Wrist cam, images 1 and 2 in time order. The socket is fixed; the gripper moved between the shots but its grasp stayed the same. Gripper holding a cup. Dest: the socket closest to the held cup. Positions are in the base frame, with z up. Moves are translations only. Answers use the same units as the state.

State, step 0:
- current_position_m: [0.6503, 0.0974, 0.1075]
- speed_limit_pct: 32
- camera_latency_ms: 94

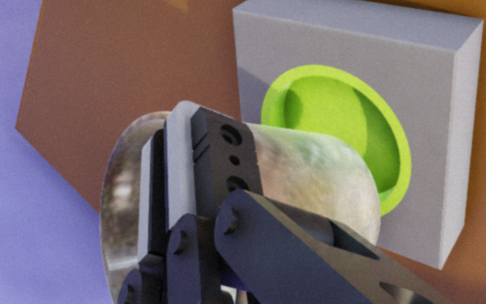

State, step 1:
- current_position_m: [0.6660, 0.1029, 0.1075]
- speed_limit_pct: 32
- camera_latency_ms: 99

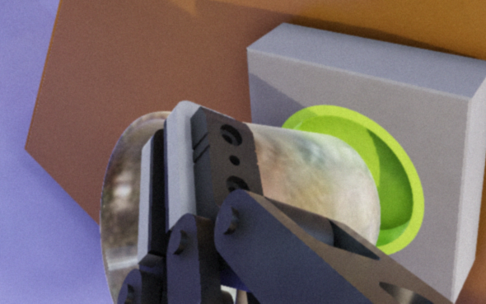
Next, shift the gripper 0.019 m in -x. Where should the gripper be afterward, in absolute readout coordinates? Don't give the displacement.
[0.6470, 0.1029, 0.1075]
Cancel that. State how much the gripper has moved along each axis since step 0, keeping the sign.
[0.0157, 0.0055, 0.0000]
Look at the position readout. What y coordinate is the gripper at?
0.1029 m
